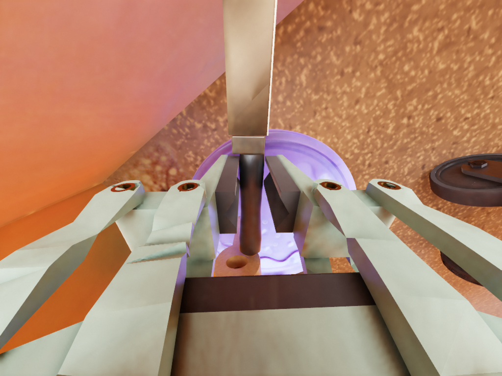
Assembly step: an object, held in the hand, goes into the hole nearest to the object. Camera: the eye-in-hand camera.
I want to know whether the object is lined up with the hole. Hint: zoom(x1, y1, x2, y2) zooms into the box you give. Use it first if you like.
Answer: zoom(170, 190, 280, 300)
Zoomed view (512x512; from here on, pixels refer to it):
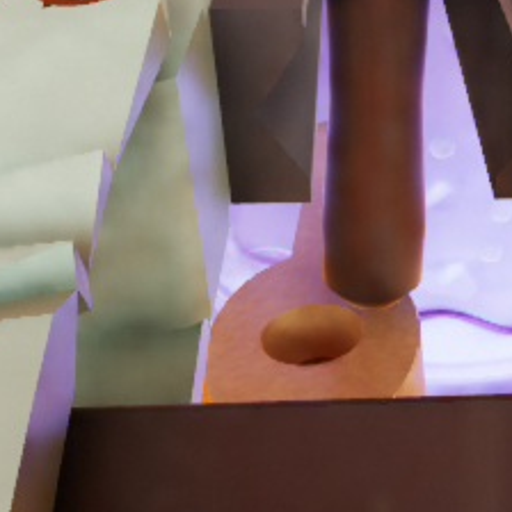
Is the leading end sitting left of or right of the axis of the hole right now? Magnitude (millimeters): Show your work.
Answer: Leading end at (372, 297), hole at (312, 333)
Gap along the axis ≈ 2.6 mm
Pushed straight in, it lands at (373, 306)
Its miss has a component of 64.5 px right
Scale that way ≈ 5.17 px/mm
Offset = 64.5 / 5.17 = 12.5 mm
So: Right, 12.5 mm
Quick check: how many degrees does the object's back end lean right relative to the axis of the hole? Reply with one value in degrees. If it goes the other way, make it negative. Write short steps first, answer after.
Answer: Leading end at (372, 297)
50 mm back along its center line: (376, 89)
If it were straight, that would be at (346, 82)
The difference has a component of 27.0 px right
At about 6.05 px/mm, that's 27.0 / 6.05 = 4.5 mm
Its back end leans asin(4.5 / 50) = 5° that way, so its leading end points left
So: +5
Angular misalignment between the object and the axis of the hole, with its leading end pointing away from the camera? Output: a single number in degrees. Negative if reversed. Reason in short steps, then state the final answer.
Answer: Leading end at (372, 297)
50 mm back along its center line: (376, 89)
If it were straight, that would be at (346, 82)
The difference has a component of 10.6 px toward the camera
At about 3.29 px/mm, that's 10.6 / 3.29 = 3.2 mm
Its back end leans asin(3.2 / 50) = 4° that way, so its leading end points away from the camera
So: +4
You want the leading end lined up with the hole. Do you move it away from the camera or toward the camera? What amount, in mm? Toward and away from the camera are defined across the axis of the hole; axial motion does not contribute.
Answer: Toward, 3.2 mm
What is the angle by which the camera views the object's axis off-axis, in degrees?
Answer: 38°
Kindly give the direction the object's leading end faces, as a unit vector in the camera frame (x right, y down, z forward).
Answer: [-0.02, 0.89, 0.46]
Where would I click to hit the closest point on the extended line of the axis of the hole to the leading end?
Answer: (310, 323)
